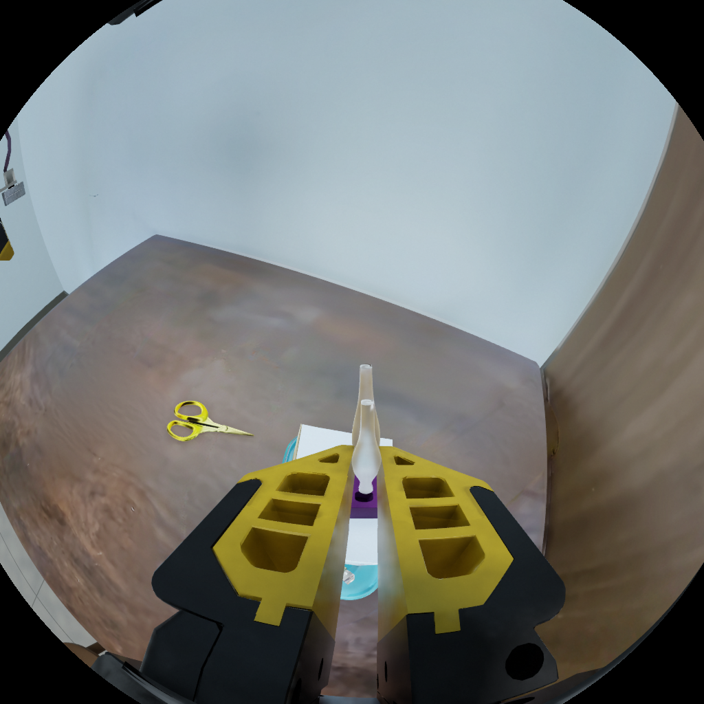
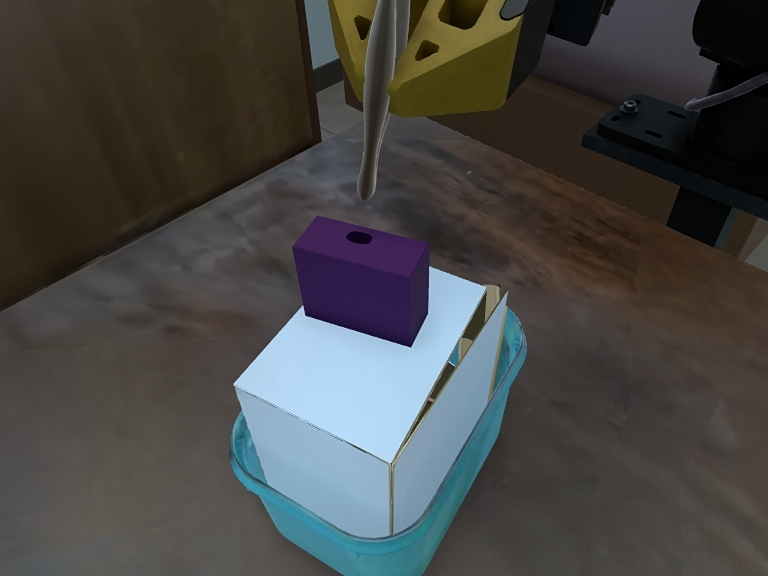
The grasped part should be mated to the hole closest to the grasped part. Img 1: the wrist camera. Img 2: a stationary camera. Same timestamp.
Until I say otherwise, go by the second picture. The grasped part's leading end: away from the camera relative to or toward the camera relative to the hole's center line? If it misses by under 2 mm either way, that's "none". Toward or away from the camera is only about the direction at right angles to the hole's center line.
none

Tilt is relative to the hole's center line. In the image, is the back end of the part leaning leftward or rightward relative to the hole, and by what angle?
Rightward, 9.7°

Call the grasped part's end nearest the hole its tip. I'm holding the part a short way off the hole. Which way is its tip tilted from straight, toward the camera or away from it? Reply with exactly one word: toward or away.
away

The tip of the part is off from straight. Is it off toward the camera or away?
away
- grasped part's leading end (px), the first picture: (365, 491)
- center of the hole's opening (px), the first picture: (364, 496)
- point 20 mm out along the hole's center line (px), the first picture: (372, 486)
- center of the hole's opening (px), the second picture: (359, 237)
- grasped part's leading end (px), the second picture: (364, 197)
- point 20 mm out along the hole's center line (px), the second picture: (355, 192)
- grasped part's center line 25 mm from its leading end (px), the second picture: (373, 136)
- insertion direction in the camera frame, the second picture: [0.04, 0.70, 0.71]
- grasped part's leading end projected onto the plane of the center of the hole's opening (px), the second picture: (367, 236)
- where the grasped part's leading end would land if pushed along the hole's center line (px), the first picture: (359, 499)

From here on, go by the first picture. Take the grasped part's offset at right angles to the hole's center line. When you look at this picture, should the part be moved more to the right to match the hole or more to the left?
right

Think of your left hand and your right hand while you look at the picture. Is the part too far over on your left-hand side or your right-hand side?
It's too far over on the left-hand side.

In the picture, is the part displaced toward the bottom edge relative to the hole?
Yes
